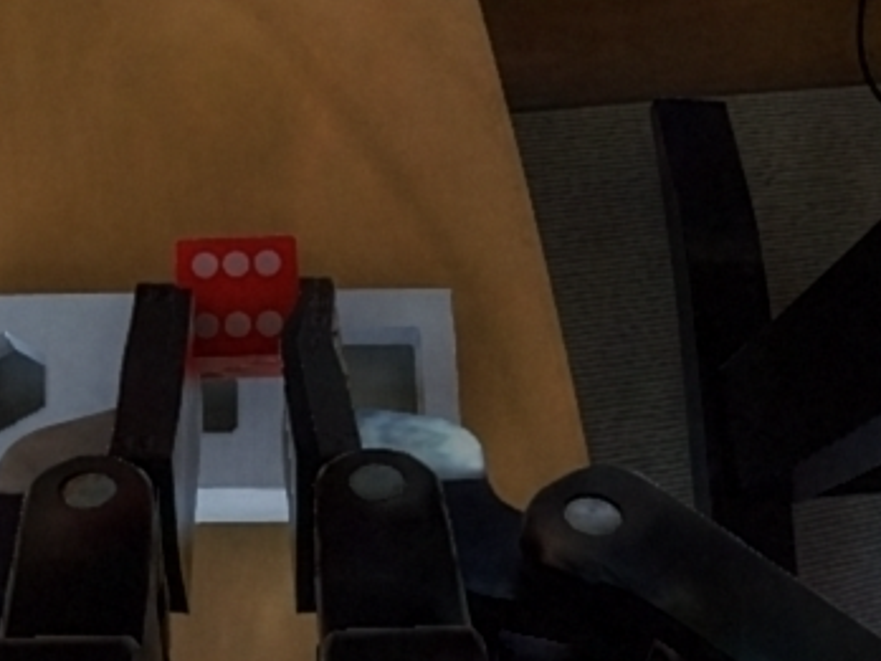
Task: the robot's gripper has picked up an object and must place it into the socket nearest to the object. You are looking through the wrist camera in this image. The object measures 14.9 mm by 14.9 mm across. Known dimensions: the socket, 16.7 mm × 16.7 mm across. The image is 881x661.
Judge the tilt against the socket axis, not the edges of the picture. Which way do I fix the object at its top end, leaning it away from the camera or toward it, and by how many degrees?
Away from the camera, 5.4°
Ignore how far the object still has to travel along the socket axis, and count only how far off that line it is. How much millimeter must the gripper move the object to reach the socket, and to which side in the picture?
9.6 mm to the left
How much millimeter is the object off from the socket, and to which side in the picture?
9.6 mm to the right
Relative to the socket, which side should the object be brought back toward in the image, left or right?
Left
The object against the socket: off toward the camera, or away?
toward the camera
